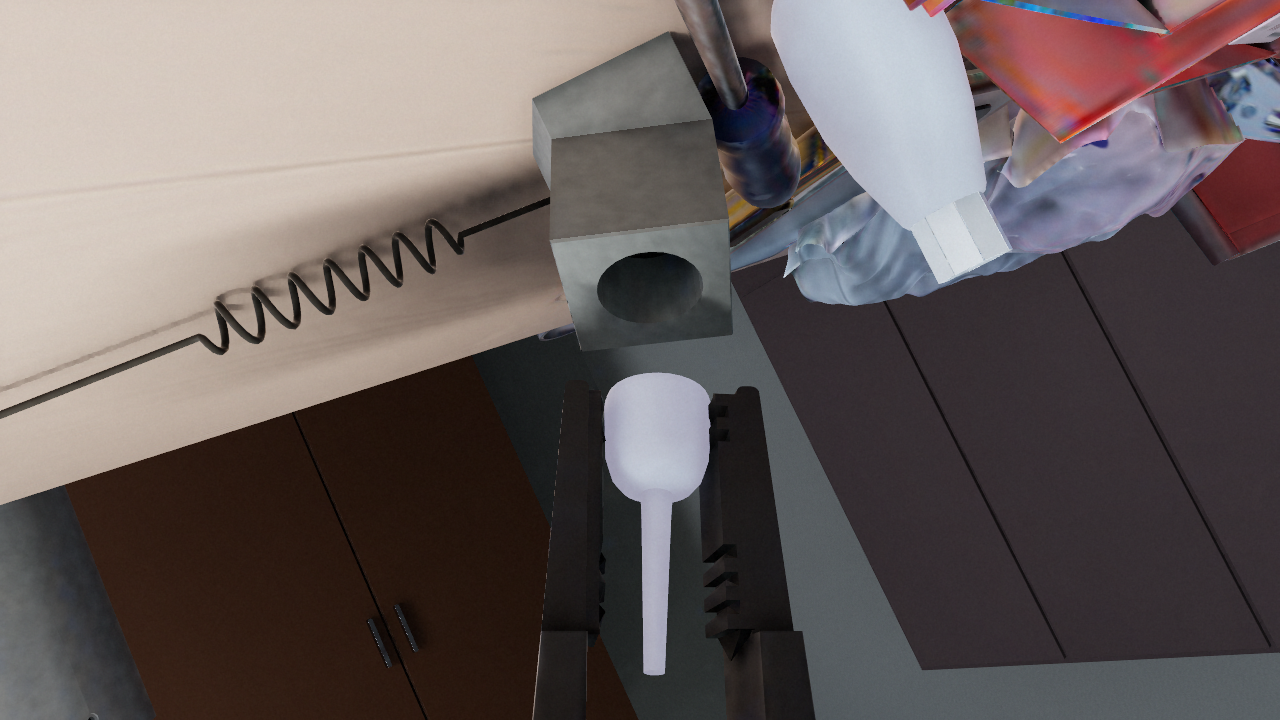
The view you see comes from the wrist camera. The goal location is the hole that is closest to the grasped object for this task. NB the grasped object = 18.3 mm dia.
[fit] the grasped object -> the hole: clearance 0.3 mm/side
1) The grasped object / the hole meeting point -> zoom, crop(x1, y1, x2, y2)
crop(430, 70, 1080, 720)
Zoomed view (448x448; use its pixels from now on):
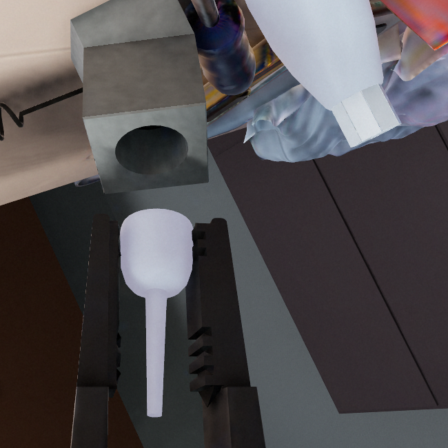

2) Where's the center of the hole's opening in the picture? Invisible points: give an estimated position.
(151, 151)

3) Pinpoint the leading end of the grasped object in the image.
(157, 228)

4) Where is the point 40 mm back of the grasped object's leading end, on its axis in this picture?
(154, 390)

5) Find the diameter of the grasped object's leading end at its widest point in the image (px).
73 px

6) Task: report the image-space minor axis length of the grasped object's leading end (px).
38 px

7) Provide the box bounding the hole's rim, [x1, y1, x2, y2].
[114, 125, 188, 174]

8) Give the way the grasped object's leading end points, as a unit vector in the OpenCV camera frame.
[0.02, -0.82, 0.57]

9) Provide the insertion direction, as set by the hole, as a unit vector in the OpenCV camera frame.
[-0.05, -0.80, 0.60]

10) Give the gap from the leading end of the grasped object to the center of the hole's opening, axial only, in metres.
0.0184 m

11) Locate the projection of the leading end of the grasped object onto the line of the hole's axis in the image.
(156, 208)

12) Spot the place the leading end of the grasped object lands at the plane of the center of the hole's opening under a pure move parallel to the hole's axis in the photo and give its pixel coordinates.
(152, 171)

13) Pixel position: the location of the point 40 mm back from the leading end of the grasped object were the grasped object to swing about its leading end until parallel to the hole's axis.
(169, 388)

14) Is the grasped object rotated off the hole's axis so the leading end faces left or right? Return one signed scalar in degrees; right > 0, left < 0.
4.5

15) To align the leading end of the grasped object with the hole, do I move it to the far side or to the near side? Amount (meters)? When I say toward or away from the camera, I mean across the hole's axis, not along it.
near side, 0.0082 m

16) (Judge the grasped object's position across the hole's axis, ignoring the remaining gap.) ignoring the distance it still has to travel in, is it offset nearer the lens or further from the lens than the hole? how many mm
further from the lens, 8.2 mm

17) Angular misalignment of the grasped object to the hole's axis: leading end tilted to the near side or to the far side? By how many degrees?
near side, 1.8 deg

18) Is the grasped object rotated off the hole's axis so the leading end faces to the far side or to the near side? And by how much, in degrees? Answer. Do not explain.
near side, 1.8 deg
